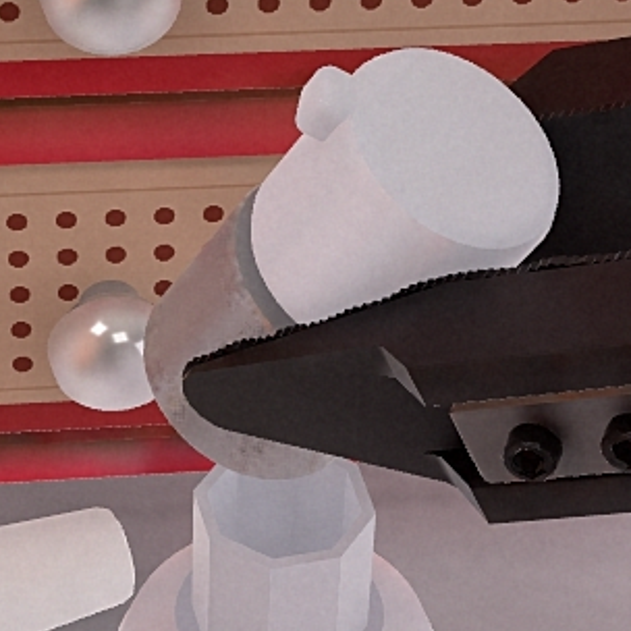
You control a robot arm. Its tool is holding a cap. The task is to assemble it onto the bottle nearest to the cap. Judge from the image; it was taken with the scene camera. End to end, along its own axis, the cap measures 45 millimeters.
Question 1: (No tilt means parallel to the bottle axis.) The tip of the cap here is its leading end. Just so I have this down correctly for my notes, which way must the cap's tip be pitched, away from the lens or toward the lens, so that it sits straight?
Toward
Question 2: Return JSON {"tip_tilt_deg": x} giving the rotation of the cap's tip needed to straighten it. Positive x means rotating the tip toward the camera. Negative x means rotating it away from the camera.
{"tip_tilt_deg": 10.9}
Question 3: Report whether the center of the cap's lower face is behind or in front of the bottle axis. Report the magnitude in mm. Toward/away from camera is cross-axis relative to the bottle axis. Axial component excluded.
in front, 2.0 mm
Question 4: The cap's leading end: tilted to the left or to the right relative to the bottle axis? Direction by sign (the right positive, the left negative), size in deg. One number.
-25.8
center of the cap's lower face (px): (246, 380)
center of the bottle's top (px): (284, 501)
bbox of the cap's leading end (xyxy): [138, 279, 350, 484]
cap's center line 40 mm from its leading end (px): (433, 172)
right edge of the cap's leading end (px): (350, 413)
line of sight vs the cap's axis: 42.3 deg
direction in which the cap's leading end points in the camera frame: [-0.49, 0.49, 0.72]
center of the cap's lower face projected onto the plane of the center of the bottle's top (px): (242, 513)
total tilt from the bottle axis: 27.9 deg
